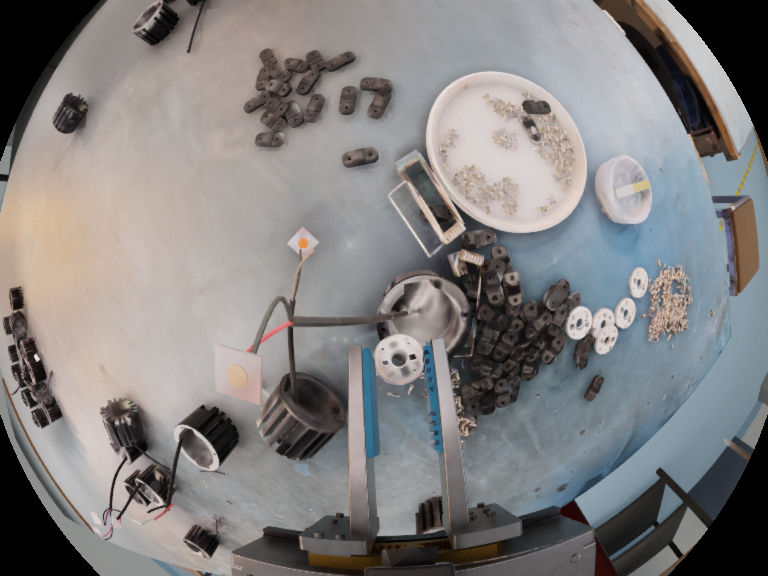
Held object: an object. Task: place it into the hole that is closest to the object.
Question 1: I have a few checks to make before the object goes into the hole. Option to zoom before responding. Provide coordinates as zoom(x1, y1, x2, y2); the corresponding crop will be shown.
zoom(300, 260, 520, 480)
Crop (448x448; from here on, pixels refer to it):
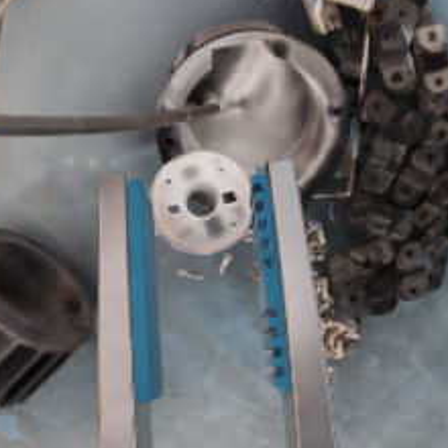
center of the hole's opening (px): (254, 128)
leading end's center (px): (201, 202)
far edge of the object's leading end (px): (208, 250)
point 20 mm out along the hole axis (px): (262, 151)
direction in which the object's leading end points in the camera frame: [0.05, -0.02, 1.00]
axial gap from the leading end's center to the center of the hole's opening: 11 mm
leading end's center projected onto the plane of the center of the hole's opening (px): (201, 186)
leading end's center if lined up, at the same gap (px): (258, 140)
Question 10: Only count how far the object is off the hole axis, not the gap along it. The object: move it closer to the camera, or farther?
Closer
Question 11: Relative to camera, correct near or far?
Near
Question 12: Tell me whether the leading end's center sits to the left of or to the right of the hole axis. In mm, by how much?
16 mm left
